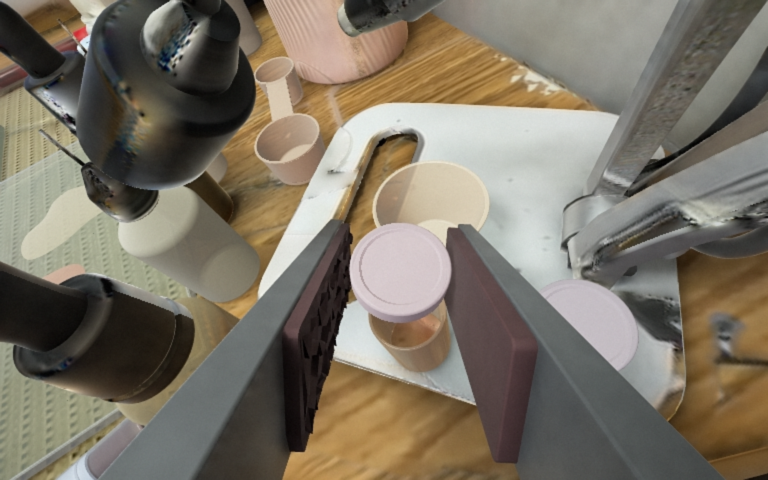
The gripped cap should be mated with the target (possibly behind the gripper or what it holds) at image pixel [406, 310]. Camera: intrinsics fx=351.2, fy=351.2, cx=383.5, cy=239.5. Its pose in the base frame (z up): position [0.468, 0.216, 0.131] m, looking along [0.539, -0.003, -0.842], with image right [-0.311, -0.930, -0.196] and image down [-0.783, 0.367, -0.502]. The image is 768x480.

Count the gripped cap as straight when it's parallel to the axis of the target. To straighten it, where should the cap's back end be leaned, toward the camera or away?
It should be leaned away from the camera.
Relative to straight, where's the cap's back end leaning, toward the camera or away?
It's leaning toward the camera.
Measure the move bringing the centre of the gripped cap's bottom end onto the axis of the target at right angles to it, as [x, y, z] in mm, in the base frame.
[-3.6, 1.8, 0.0]
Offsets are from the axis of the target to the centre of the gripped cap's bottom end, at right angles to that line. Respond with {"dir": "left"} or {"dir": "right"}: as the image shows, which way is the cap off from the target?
{"dir": "right"}
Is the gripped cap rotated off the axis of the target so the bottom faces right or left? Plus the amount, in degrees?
Left, 10°
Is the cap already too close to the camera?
No
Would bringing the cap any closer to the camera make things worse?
No
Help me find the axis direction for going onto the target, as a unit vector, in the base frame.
[0.00, 0.00, -1.00]
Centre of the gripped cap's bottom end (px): (399, 275)
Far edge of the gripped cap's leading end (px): (383, 234)
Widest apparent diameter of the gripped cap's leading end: 98 px
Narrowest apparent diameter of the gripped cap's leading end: 90 px
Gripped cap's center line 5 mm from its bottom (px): (400, 266)
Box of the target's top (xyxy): [367, 274, 446, 350]
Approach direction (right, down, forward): [0.20, 0.50, 0.84]
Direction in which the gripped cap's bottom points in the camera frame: [0.00, 0.48, 0.88]
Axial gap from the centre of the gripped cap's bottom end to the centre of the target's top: 14 mm
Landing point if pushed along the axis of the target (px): (407, 296)
